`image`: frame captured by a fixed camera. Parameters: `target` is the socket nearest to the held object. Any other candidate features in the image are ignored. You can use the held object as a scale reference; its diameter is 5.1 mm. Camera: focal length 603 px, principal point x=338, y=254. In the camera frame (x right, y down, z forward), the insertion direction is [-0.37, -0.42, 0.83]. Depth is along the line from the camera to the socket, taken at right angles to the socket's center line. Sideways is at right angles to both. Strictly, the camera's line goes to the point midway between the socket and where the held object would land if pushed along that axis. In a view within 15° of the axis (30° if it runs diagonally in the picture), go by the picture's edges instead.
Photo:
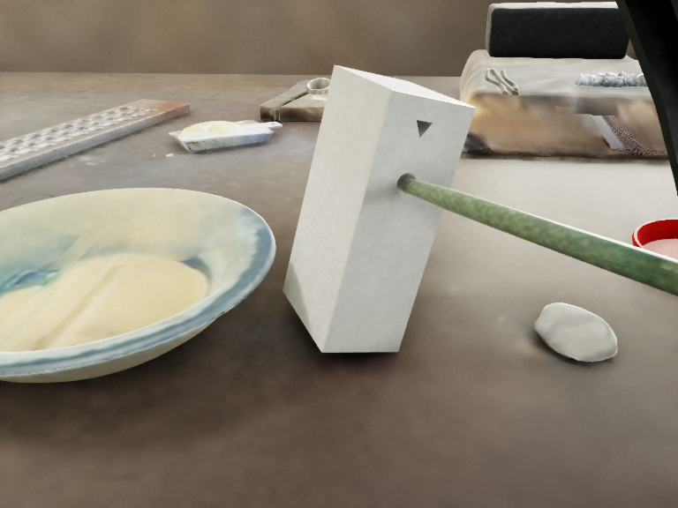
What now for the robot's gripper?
Swing the held object's tail end 8° toward the bottom of the picture and 5° away from the viewer, pivoting on its leading end. Then slide it straight in.
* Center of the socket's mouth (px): x=406, y=183
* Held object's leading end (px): x=406, y=185
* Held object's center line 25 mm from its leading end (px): x=458, y=202
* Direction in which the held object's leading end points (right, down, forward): [-0.39, -0.27, 0.88]
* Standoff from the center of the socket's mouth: 0.3 mm
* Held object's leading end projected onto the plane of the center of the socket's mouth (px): x=405, y=184
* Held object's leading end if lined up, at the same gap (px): x=407, y=183
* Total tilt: 9°
